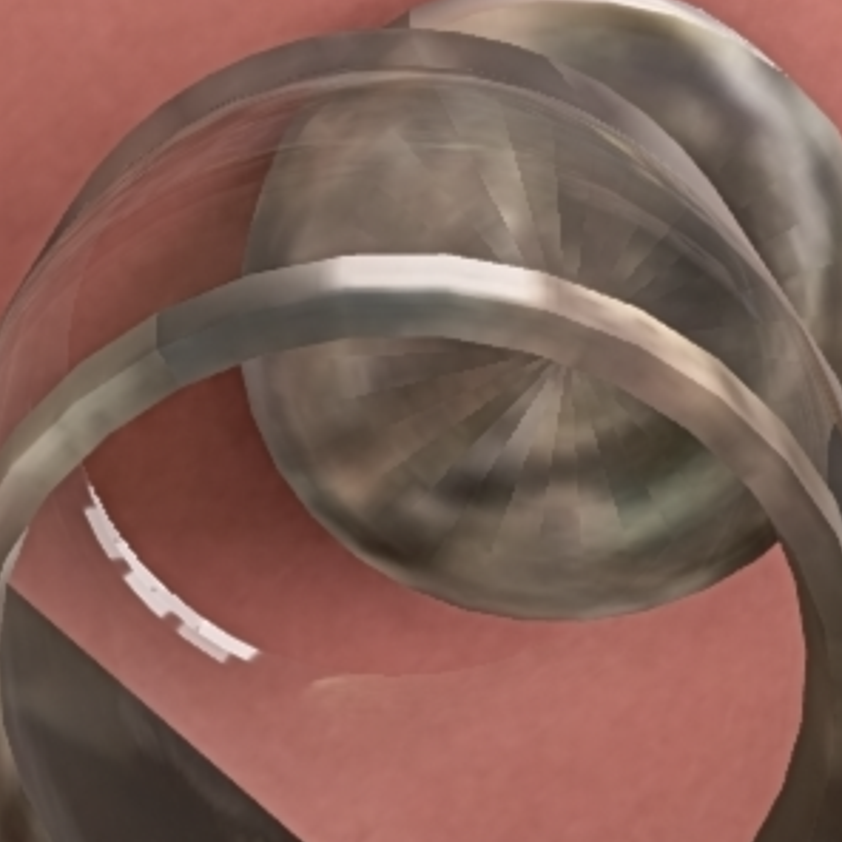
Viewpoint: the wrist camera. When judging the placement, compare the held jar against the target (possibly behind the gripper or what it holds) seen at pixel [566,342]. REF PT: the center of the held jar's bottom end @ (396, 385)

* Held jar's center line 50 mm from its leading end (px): (399, 639)
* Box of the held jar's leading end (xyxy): [52, 46, 743, 688]
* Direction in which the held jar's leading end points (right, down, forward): [0.02, -0.28, 0.96]
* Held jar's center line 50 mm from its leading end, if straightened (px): (395, 625)
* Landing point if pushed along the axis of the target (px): (396, 377)

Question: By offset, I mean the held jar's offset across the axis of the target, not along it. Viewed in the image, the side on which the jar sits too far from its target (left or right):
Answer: Left

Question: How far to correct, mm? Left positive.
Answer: -18 mm

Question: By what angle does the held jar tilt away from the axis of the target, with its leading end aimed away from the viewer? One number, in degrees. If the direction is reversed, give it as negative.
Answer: -1

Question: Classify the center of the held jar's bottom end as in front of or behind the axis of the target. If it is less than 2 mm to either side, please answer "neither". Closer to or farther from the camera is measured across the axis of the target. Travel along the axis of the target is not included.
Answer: neither

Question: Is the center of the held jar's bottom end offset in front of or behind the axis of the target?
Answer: Behind
